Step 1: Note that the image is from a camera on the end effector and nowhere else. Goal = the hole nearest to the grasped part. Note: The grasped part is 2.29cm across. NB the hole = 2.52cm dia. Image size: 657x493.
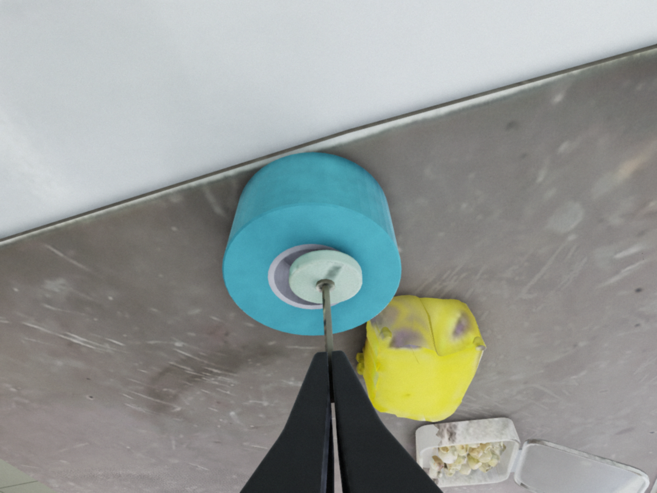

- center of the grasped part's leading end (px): (325, 272)
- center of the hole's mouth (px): (312, 278)
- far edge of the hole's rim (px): (312, 305)
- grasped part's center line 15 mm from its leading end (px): (325, 312)
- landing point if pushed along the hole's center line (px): (325, 266)
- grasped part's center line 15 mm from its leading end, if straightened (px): (326, 307)
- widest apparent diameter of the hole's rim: 77 px
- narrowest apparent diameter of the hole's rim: 56 px

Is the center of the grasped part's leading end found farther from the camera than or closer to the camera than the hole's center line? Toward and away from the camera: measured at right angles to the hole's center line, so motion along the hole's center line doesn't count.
closer

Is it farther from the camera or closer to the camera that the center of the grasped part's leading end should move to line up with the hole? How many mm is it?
5.4 mm farther
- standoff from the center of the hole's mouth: 2.8 mm

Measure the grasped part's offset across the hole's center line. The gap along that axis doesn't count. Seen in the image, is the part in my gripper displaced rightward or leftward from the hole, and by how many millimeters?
Rightward, 4.3 mm

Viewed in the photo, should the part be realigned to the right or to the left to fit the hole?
Left
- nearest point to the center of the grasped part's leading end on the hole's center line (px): (312, 284)
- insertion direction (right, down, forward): [-0.02, -0.62, 0.78]
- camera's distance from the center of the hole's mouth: 14.1 cm

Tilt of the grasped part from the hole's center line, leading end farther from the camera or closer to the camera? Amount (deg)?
11 degrees closer

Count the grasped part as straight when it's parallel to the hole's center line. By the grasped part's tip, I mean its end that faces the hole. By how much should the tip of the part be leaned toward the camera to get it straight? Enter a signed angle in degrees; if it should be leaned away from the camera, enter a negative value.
-11°
